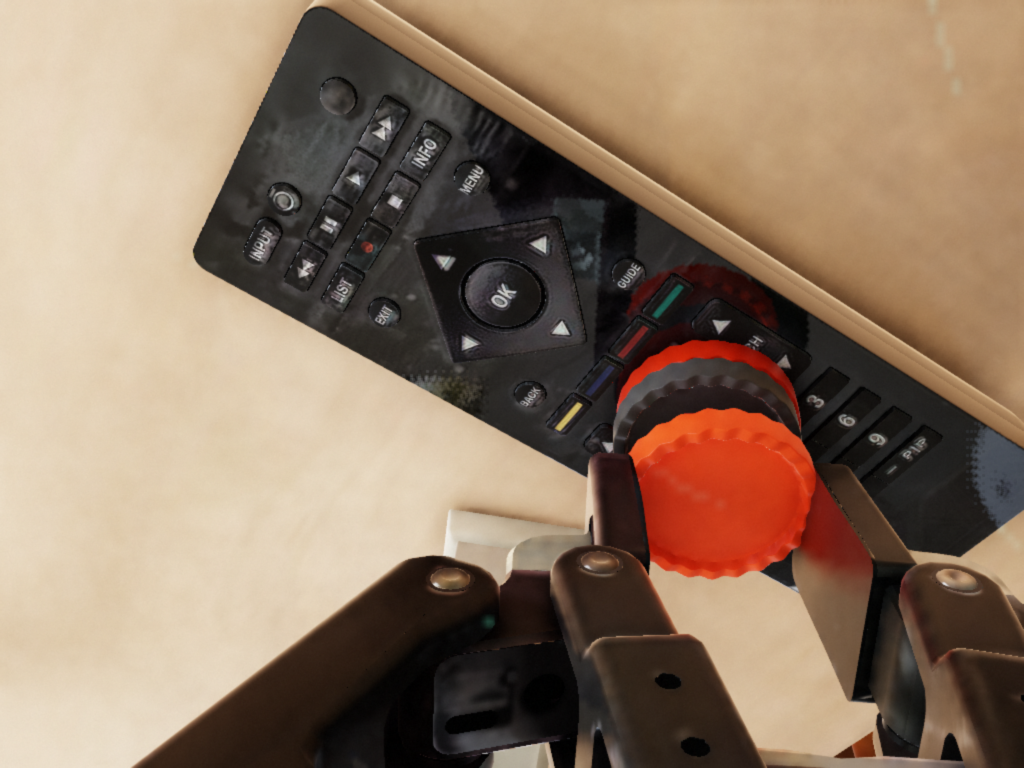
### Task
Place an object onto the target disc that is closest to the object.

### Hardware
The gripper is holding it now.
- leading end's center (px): [714, 484]
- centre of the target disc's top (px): [706, 453]
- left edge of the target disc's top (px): [612, 461]
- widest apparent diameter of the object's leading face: 198 px
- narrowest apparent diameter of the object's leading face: 146 px
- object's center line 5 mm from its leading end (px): [717, 504]
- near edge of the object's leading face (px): [705, 407]
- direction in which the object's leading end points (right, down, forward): [0.05, -0.58, 0.82]
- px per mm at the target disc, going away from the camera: 4.4
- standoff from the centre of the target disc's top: 9 mm
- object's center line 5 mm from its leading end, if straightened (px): [716, 504]
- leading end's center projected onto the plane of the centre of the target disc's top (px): [710, 451]
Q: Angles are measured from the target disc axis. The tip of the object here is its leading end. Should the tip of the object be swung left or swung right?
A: It should be swung right.
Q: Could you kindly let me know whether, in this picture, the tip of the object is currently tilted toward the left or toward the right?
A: The tip is tilted toward the left.
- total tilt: 3 deg
